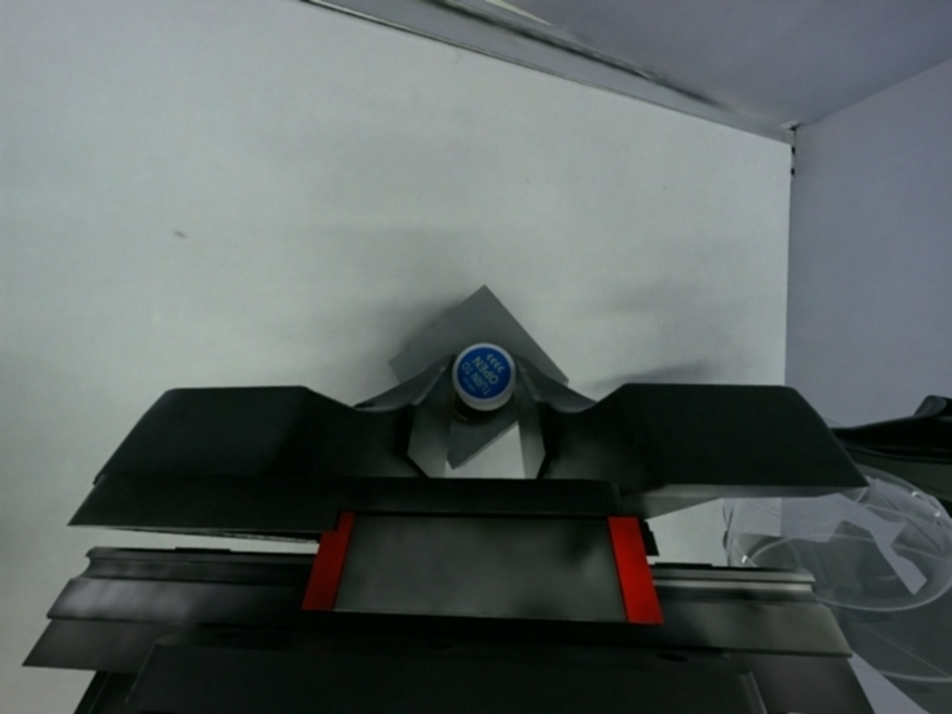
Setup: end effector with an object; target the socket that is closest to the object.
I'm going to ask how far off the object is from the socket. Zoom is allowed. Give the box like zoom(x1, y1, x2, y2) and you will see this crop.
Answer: zoom(430, 270, 600, 440)
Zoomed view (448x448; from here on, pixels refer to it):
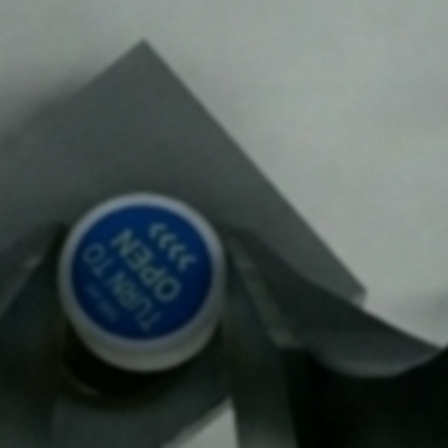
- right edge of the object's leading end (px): [223, 293]
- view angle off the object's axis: 15 degrees
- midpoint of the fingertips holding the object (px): [140, 214]
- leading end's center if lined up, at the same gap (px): [88, 305]
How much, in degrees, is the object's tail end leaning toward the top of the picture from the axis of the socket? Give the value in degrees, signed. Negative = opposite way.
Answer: 4
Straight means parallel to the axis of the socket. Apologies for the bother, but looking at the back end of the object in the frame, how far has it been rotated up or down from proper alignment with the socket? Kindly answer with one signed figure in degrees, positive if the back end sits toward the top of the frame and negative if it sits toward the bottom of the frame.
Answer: +4°
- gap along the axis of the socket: 19 mm
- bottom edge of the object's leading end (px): [145, 371]
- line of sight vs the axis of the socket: 17 degrees
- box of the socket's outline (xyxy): [42, 245, 187, 395]
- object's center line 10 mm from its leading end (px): [142, 279]
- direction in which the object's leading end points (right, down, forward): [0.07, 0.33, 0.94]
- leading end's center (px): [145, 293]
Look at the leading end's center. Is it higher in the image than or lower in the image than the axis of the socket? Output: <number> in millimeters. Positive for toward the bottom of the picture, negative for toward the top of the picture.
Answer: -2
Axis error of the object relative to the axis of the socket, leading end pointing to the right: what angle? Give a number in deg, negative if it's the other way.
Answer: -11
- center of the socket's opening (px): [113, 318]
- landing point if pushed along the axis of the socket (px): [164, 307]
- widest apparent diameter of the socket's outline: 152 px
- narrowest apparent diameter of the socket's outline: 144 px
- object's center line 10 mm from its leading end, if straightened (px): [132, 283]
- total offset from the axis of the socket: 12 mm
